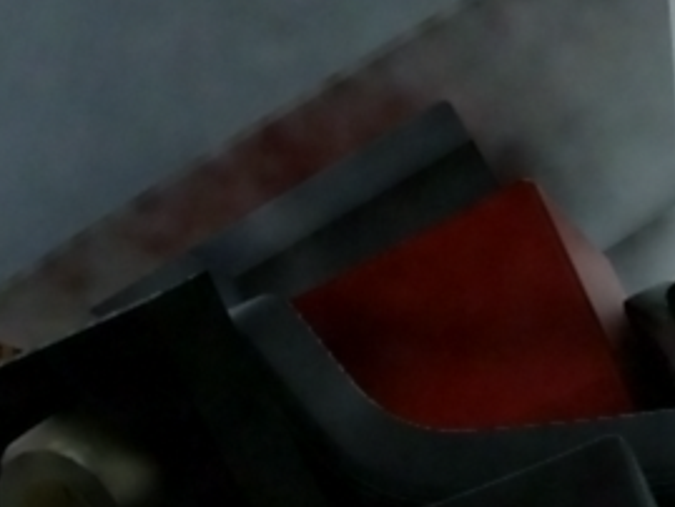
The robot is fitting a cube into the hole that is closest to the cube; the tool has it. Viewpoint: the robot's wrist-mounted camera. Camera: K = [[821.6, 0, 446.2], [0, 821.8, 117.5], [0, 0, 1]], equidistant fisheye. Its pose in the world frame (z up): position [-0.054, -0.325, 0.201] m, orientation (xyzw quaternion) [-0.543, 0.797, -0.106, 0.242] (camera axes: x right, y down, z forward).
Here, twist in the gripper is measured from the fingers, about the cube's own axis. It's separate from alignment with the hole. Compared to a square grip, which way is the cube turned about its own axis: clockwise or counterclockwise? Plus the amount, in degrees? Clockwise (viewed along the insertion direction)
7° counterclockwise
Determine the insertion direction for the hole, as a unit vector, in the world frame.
[0.99, 0.15, 0.00]
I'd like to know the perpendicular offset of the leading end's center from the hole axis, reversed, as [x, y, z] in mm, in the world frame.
[-1.1, 7.6, 15.7]
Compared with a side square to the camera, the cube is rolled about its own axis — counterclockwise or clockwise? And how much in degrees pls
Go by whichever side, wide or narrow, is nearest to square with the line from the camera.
18° counterclockwise
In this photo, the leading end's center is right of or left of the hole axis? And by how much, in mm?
10.6 mm right
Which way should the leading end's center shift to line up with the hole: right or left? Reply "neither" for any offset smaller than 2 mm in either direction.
Left
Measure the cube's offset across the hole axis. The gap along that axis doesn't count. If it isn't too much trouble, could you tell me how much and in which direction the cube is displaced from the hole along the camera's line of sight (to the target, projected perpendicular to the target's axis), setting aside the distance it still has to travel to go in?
13.9 mm away from the camera
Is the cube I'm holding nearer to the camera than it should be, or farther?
It's farther than it should be.
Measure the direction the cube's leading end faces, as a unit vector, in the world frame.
[1.00, 0.05, 0.01]
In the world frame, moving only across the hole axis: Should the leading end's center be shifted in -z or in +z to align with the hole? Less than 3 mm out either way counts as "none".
+z
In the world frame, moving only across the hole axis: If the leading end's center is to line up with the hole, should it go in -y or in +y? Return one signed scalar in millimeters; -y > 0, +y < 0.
-7.6
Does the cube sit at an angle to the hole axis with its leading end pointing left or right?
Right
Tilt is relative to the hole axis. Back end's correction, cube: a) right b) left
a
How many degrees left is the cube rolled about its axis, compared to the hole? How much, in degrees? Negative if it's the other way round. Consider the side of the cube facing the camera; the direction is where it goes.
7
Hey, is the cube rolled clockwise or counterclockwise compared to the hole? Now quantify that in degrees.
7° counterclockwise
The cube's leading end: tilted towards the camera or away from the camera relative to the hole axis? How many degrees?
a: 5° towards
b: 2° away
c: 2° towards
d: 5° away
c
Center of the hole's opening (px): (339, 272)
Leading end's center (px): (431, 296)
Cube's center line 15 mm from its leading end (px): (466, 386)
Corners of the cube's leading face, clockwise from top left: (206, 338), (528, 171), (608, 257), (369, 374)
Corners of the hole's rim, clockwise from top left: (84, 312), (446, 96), (531, 236), (272, 380)
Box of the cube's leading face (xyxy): [206, 171, 608, 374]
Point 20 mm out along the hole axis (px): (397, 399)
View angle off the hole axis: 66°
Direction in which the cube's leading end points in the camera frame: [-0.35, -0.80, 0.49]
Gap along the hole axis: 4.0 mm
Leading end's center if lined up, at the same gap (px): (350, 296)
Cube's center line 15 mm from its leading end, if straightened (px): (474, 382)
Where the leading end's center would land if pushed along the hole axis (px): (420, 275)
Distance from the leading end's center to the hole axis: 17.5 mm
